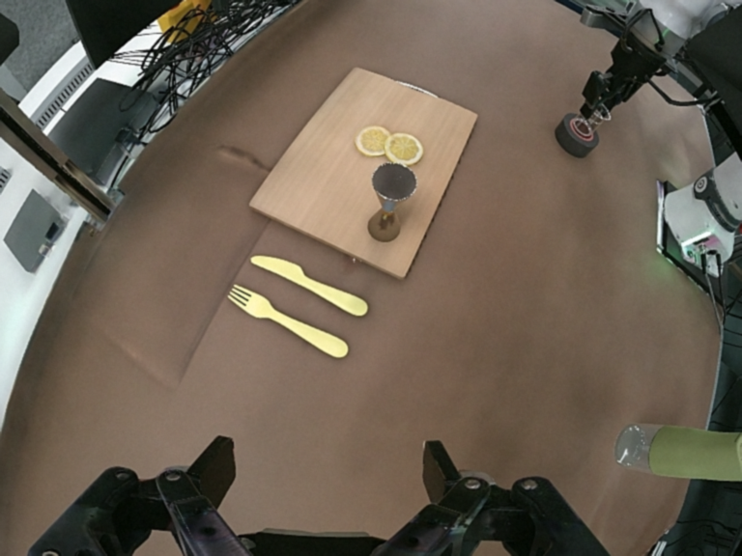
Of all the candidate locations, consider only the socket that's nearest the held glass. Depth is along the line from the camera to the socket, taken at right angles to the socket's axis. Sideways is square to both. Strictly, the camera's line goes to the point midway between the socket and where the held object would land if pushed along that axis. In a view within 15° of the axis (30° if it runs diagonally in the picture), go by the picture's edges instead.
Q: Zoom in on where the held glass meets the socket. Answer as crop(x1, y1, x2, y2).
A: crop(540, 70, 640, 170)
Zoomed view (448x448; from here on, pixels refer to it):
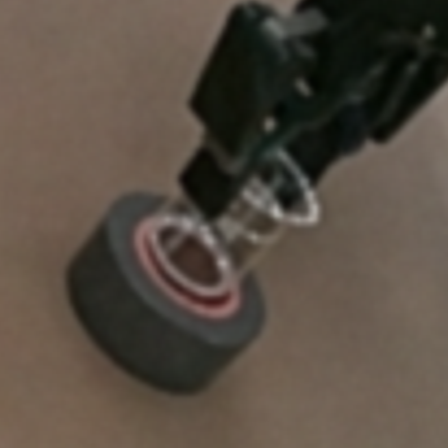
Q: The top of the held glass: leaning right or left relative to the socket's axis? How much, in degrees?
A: right, 1°
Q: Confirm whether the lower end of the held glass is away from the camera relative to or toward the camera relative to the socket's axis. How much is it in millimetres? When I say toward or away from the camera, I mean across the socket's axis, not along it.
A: Hard to tell from this view: probably between 7 mm toward and 8 mm away. A closer look or another angle would help.
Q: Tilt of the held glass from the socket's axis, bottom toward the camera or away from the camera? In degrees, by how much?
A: away, 1°
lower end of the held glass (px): [188, 258]
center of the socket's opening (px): [188, 265]
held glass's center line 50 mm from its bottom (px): [250, 186]
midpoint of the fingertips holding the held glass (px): [238, 201]
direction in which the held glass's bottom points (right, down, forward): [-0.06, 0.26, 0.96]
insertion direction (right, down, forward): [-0.06, 0.28, 0.96]
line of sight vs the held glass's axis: 56°
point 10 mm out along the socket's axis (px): [200, 251]
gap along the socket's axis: 2 mm
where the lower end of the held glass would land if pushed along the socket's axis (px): [185, 261]
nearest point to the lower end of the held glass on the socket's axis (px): [191, 262]
